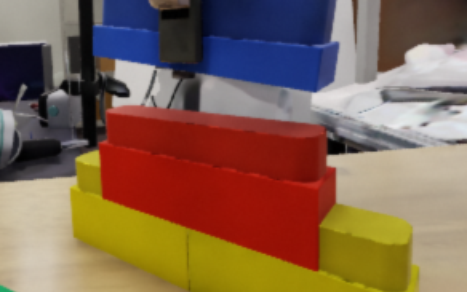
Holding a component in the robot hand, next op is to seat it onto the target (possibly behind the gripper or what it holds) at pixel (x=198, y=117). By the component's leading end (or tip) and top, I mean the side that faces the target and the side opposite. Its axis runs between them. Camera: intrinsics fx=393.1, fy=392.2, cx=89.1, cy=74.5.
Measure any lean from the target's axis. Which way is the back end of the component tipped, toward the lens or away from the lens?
Toward the lens
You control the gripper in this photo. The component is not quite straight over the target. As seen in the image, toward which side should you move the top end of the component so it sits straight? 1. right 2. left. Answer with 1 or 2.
2
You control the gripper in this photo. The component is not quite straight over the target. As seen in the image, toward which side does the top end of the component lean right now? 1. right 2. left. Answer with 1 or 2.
1
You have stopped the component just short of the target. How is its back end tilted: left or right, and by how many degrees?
Right, 6.0°
